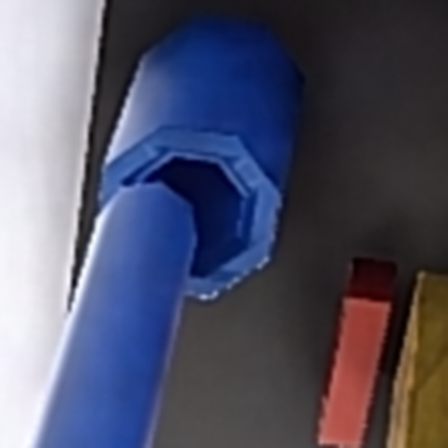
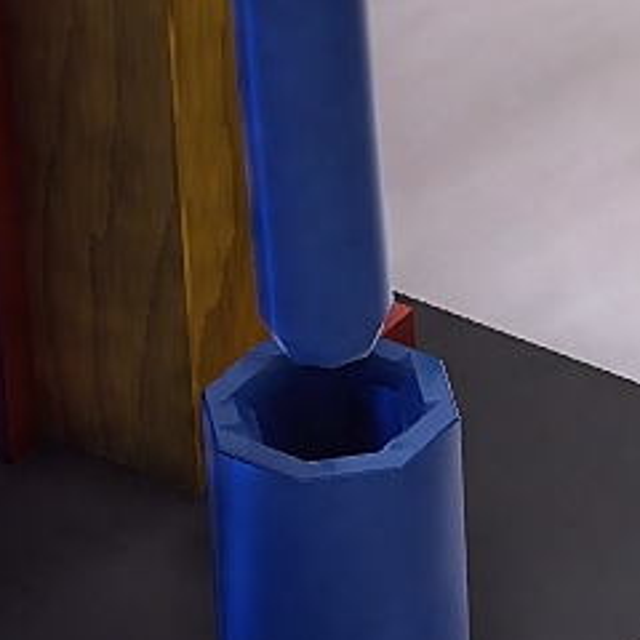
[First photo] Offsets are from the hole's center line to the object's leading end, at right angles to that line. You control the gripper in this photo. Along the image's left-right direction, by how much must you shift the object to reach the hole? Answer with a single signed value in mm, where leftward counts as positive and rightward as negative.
-3.4 mm
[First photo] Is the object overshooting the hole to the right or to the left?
left
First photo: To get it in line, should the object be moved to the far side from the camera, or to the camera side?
To the far side from the camera, 3.1 mm.
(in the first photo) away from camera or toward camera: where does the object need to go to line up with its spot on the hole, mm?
away from camera, 3.1 mm
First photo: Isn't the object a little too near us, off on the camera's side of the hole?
Yes
